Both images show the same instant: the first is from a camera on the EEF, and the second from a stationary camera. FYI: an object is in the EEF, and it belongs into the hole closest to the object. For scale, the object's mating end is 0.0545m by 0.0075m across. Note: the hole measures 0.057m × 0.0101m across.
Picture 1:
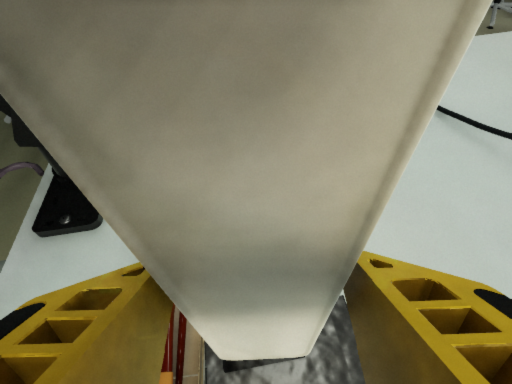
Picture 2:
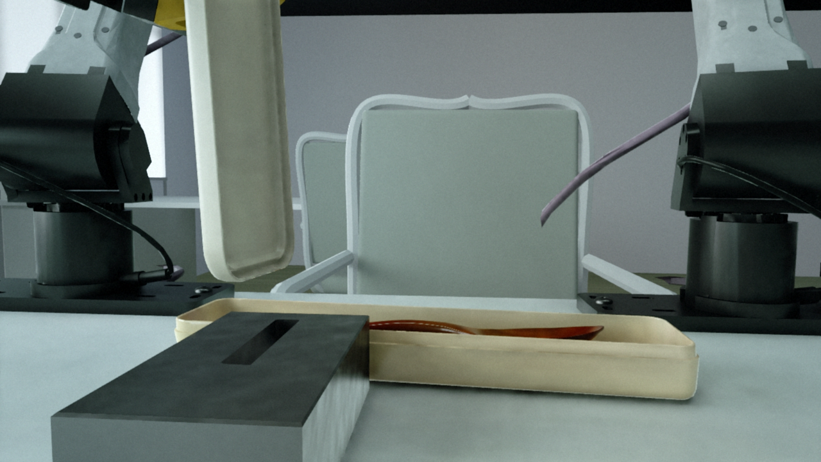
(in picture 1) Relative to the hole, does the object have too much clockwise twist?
Yes.
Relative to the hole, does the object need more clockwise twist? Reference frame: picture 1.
No.
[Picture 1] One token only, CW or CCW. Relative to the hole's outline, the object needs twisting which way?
CCW
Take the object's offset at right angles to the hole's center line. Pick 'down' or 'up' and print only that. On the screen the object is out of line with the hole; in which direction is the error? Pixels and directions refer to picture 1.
down
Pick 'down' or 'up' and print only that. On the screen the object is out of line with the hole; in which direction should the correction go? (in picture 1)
up
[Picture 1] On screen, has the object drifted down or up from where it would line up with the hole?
Down
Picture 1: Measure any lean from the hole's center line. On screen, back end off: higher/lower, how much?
Lower, 4°
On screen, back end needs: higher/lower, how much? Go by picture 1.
Higher, 4°
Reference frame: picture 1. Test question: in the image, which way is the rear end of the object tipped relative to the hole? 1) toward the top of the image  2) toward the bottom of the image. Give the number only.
2
